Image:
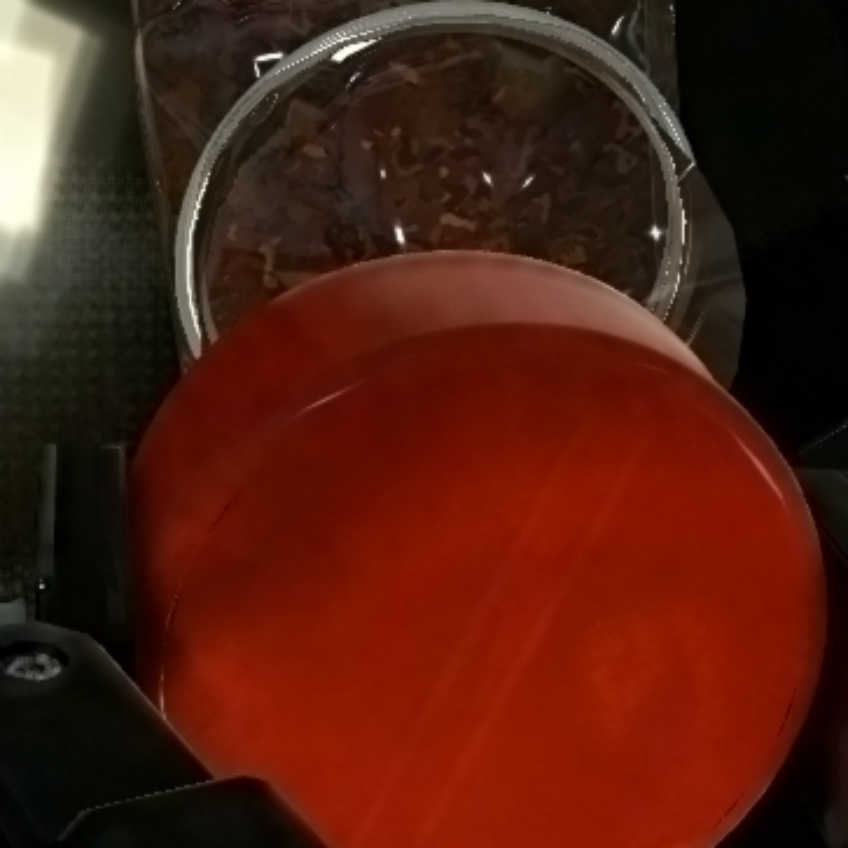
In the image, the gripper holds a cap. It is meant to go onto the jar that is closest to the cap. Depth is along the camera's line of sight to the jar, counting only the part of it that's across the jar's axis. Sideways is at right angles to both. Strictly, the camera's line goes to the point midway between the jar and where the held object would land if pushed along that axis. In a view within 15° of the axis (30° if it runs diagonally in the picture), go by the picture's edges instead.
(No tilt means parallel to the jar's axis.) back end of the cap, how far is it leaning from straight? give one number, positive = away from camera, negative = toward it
-5°

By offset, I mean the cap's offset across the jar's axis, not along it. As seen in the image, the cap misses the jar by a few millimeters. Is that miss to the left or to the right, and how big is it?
To the left, 10 mm

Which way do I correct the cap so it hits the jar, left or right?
right

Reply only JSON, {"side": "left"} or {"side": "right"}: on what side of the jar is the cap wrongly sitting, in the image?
{"side": "left"}

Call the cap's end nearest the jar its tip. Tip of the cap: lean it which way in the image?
Right

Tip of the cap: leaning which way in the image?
Left

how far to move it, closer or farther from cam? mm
closer, 10 mm

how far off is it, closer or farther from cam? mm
farther, 10 mm
